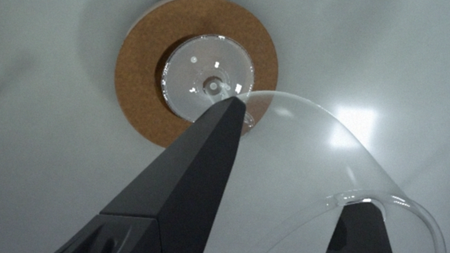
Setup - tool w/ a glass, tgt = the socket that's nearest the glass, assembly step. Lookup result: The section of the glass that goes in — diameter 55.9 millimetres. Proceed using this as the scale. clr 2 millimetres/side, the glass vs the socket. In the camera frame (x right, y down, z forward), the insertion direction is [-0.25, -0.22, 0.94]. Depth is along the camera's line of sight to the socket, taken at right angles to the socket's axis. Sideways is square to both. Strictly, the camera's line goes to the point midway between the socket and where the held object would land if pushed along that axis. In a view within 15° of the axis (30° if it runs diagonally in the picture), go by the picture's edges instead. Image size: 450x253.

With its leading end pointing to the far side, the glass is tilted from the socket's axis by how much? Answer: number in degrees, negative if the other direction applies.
0

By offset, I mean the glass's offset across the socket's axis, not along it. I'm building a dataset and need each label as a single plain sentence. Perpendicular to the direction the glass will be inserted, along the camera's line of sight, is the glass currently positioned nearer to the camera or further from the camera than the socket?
It is positioned nearer to the camera.

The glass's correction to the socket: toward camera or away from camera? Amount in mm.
Away from camera, 3.0 mm.
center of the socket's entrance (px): [201, 78]
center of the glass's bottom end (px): [209, 79]
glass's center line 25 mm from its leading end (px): [217, 95]
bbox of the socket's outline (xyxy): [153, 32, 246, 121]
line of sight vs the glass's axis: 21°
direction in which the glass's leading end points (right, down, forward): [-0.26, -0.22, 0.94]
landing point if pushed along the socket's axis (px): [205, 71]
